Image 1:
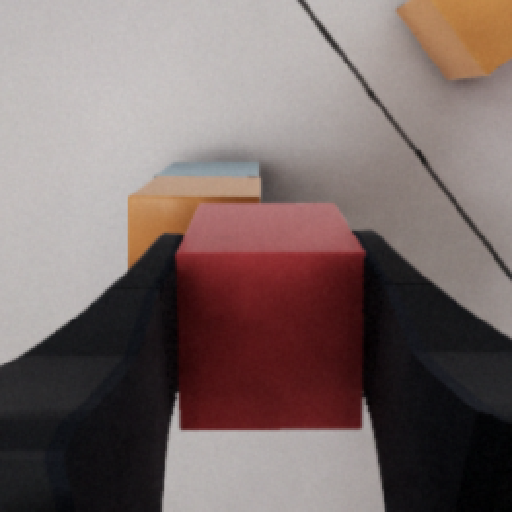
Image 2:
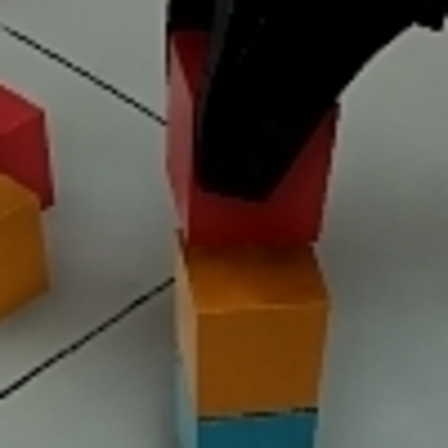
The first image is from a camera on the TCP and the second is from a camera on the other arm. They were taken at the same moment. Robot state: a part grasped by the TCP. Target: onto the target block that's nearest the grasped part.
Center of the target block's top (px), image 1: [193, 262]
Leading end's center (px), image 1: [266, 269]
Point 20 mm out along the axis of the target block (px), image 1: [182, 287]
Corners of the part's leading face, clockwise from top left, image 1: [198, 203], [335, 202], [333, 333], [200, 334]
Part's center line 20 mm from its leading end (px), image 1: [268, 301]
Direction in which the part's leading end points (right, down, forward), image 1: [0.00, -0.12, 0.99]
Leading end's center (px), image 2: [240, 206]
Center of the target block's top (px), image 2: [251, 262]
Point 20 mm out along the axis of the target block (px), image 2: [255, 198]
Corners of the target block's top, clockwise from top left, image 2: [174, 226], [303, 216], [332, 301], [195, 312]
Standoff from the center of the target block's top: 3.6 mm
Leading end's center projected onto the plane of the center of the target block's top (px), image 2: [240, 217]
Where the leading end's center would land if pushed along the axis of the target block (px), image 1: [266, 265]
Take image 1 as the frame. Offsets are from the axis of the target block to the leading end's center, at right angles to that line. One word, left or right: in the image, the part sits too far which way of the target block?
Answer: right
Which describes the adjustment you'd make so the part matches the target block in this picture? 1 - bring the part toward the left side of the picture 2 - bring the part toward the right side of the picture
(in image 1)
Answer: 1
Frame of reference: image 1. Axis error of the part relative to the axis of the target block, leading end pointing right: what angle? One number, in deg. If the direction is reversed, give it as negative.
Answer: -1
